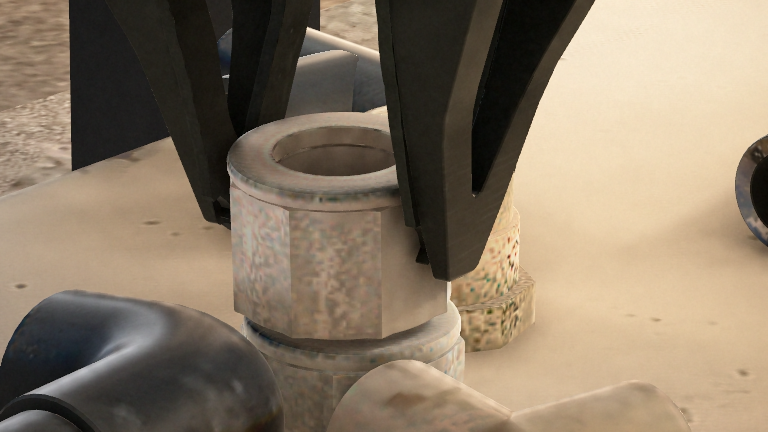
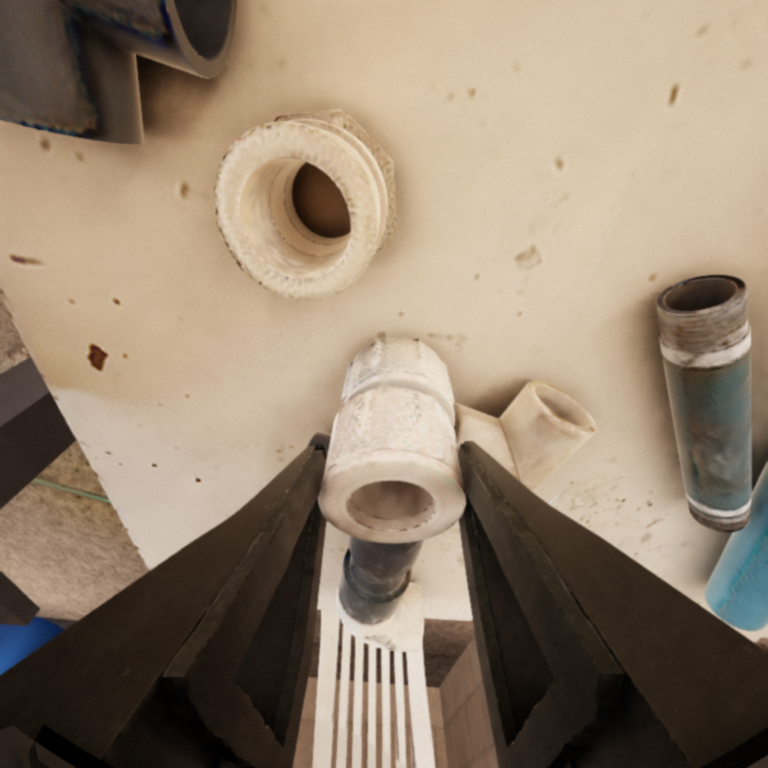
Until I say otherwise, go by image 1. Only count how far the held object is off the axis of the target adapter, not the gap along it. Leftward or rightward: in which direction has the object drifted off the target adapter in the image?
Leftward

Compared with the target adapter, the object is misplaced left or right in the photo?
Left

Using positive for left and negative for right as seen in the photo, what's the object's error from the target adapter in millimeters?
+1.7 mm

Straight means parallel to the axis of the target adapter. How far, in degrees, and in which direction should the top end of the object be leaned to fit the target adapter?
2° to the right

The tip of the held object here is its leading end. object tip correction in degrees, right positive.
-2

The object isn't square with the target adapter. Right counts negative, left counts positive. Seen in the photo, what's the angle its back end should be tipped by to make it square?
-2°

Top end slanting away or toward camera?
toward
